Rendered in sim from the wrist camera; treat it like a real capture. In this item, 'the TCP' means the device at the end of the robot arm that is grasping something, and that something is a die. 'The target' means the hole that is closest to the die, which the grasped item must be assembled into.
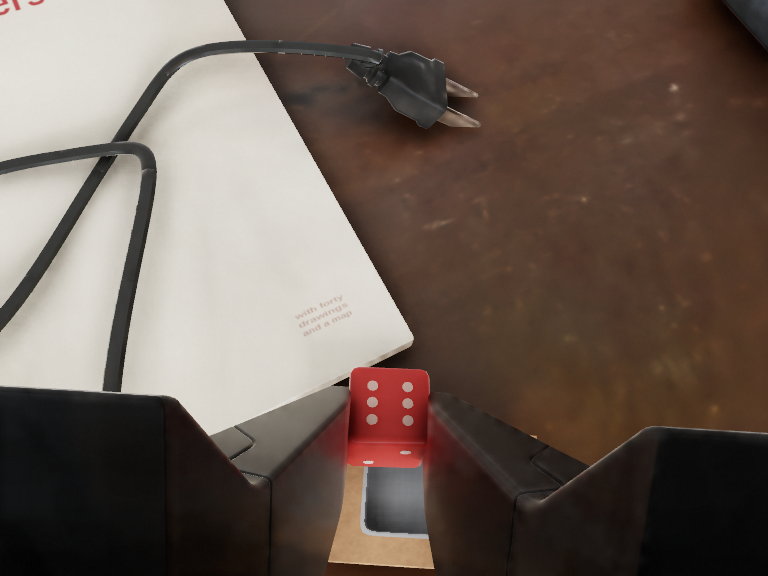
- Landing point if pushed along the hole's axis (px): [377, 448]
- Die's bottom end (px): [384, 431]

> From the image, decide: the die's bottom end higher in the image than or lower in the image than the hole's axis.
Higher
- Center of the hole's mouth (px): [403, 492]
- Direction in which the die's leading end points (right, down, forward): [-0.07, 0.55, 0.83]

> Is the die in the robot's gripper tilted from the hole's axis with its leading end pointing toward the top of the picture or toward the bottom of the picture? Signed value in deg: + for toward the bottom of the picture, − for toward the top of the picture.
+11
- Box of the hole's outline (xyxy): [363, 451, 441, 535]

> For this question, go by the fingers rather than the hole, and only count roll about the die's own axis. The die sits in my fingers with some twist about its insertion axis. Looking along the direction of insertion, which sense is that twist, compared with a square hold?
Counterclockwise

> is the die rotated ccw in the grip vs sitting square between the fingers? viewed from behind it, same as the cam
yes

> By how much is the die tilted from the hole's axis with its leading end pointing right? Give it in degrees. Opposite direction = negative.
-1
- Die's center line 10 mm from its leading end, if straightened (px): [387, 422]
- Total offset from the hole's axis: 11.1 mm
